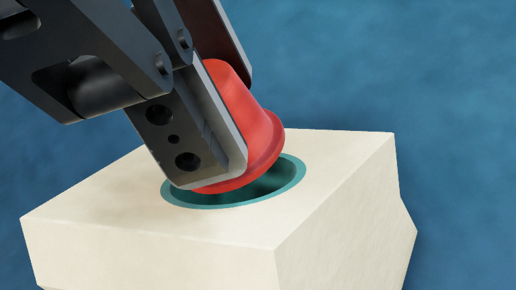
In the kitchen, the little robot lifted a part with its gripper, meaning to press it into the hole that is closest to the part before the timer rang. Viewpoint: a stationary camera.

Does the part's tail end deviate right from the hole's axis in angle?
no

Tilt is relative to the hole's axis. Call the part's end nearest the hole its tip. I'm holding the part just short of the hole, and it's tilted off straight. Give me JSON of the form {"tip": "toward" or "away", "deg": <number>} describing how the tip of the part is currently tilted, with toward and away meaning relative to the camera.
{"tip": "away", "deg": 19}

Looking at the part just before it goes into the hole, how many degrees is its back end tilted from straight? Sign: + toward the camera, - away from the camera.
+19°

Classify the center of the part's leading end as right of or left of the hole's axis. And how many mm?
right, 0.6 mm

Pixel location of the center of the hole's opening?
(233, 177)

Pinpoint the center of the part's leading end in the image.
(230, 151)

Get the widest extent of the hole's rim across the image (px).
129 px

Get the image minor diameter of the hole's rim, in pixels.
47 px

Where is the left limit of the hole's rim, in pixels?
(169, 188)

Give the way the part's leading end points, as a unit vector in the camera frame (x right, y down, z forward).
[0.36, 0.71, 0.60]

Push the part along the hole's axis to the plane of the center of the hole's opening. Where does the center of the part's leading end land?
(235, 177)

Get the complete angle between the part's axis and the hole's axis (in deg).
24°
